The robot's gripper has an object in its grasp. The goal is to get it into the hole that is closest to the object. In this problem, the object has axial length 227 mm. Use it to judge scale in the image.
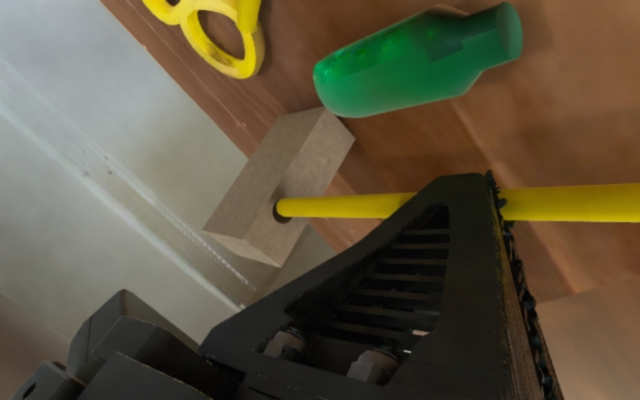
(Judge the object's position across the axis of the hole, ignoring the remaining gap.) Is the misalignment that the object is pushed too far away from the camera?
No

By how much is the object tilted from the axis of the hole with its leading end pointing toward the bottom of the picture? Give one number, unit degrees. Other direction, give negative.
+3

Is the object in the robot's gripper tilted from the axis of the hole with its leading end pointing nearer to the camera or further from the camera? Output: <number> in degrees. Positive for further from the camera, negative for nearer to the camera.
-3

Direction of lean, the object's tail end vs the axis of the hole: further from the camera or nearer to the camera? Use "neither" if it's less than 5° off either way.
neither

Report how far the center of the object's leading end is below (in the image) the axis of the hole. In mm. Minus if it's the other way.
-1.7

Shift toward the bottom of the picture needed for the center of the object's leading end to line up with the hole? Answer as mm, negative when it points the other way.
+1.7
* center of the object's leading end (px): (281, 207)
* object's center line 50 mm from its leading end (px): (367, 207)
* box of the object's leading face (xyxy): [274, 199, 287, 215]
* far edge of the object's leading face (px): (288, 207)
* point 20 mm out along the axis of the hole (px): (310, 213)
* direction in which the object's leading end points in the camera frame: [-0.66, 0.01, 0.75]
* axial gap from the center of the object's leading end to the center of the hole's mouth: 1.4 mm
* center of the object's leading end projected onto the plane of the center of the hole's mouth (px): (279, 207)
